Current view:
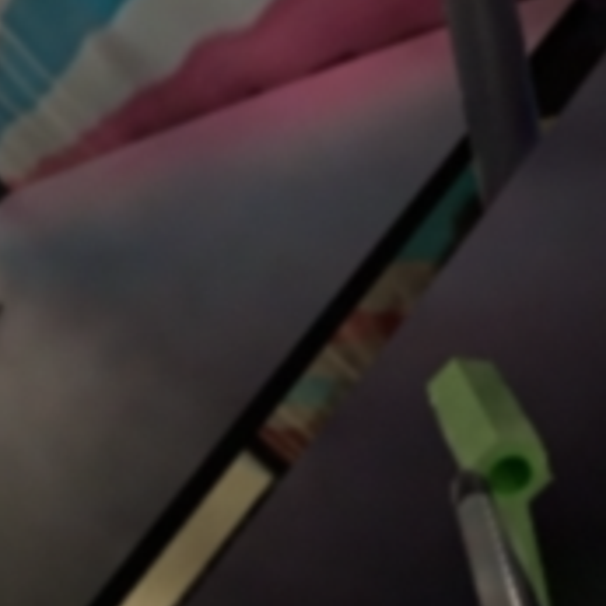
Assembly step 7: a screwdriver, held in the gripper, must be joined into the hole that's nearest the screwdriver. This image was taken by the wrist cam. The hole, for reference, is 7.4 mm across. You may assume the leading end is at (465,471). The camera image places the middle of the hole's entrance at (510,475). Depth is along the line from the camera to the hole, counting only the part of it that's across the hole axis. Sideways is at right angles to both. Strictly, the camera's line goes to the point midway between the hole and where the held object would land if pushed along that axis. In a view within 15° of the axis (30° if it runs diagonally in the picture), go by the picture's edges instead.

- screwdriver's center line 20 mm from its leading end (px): (481,523)
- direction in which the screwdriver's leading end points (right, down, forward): [-0.05, -0.17, 0.98]
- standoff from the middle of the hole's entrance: 1.6 mm
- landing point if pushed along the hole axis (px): (463,466)
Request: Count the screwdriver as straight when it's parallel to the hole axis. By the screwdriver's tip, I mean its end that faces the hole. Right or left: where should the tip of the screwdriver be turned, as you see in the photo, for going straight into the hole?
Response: left
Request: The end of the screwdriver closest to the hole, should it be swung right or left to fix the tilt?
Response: It should be swung left.
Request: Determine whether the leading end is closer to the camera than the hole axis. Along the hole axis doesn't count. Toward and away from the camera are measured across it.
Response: yes
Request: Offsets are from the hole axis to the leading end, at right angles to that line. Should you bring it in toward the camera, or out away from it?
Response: Out away from it
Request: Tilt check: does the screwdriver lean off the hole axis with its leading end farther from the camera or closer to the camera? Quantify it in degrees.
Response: 13° farther
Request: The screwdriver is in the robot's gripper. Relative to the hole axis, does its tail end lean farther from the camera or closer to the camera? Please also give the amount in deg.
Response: 13° closer
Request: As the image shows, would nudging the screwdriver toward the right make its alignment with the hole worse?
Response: No
